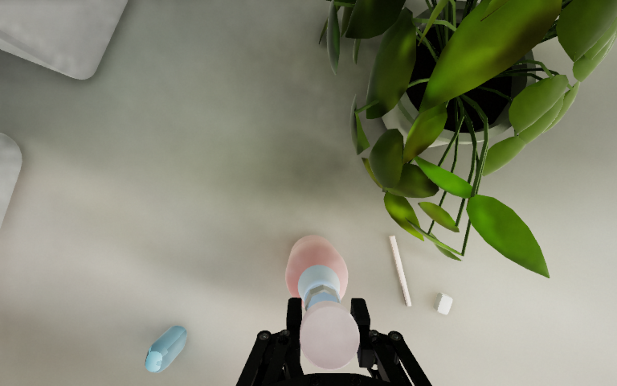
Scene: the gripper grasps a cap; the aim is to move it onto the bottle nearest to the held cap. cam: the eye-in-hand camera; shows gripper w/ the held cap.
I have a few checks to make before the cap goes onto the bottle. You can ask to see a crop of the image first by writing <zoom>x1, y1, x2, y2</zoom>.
<zoom>270, 250, 380, 360</zoom>
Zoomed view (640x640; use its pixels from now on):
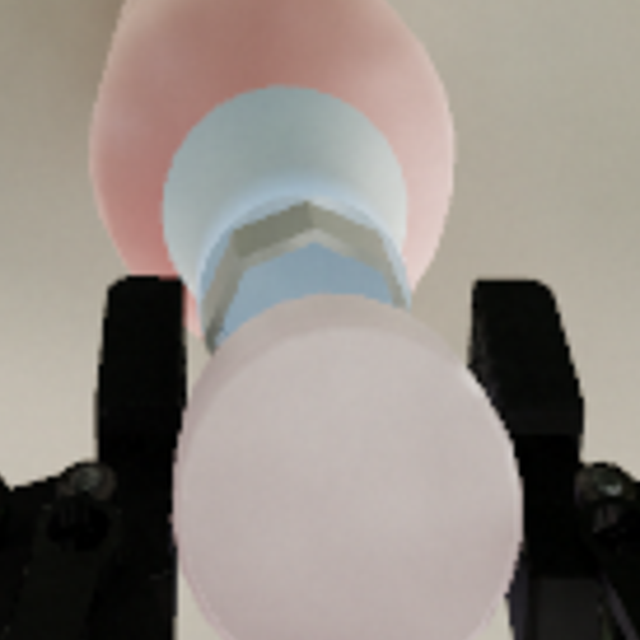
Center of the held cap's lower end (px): (335, 461)
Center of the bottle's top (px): (312, 340)
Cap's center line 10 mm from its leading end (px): (343, 489)
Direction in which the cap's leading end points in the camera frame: [0.00, 0.21, 0.98]
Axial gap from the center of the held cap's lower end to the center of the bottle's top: 32 mm
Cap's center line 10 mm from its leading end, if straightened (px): (345, 507)
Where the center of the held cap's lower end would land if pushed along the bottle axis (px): (310, 344)
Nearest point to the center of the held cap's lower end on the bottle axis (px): (337, 456)
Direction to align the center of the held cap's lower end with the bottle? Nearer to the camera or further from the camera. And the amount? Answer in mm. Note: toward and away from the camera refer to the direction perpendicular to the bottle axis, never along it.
0 mm
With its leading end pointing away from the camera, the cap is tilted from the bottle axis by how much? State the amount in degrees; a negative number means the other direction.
+9
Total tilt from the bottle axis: 9 degrees
